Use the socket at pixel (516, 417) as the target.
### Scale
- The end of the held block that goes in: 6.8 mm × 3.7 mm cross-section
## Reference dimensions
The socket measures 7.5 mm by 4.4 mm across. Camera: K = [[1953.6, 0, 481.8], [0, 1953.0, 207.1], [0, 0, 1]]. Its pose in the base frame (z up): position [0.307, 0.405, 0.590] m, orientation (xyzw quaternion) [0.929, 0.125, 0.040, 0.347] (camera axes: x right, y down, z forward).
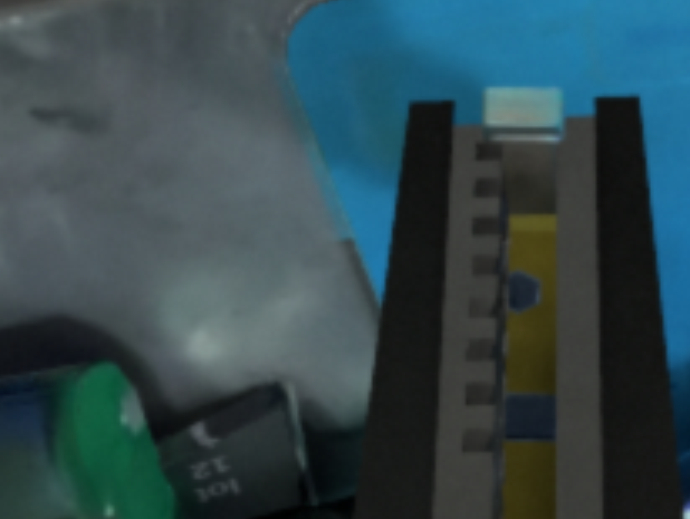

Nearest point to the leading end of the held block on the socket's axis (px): (524, 285)
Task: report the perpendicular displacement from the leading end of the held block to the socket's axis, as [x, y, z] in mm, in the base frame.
[0.1, -2.1, 8.1]
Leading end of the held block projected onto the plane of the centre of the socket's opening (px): (521, 336)
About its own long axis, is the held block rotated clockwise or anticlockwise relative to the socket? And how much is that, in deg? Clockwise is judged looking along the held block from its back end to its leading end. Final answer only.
0.0 degrees
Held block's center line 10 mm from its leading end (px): (531, 126)
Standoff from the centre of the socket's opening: 21.9 mm
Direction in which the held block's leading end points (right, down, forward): [0.00, 0.57, 0.82]
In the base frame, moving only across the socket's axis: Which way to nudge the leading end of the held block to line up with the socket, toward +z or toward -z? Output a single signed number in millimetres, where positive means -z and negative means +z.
-8.1
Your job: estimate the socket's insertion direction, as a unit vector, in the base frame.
[0.24, -0.94, -0.25]
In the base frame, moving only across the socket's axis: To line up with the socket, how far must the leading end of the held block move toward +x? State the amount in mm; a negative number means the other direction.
0.1
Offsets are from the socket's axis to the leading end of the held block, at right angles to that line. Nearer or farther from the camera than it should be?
farther
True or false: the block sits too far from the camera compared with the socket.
True
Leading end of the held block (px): (529, 200)
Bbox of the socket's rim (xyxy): [474, 394, 558, 439]
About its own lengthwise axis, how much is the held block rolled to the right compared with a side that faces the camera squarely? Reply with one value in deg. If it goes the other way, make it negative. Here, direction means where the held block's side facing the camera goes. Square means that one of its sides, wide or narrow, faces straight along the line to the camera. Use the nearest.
1.3
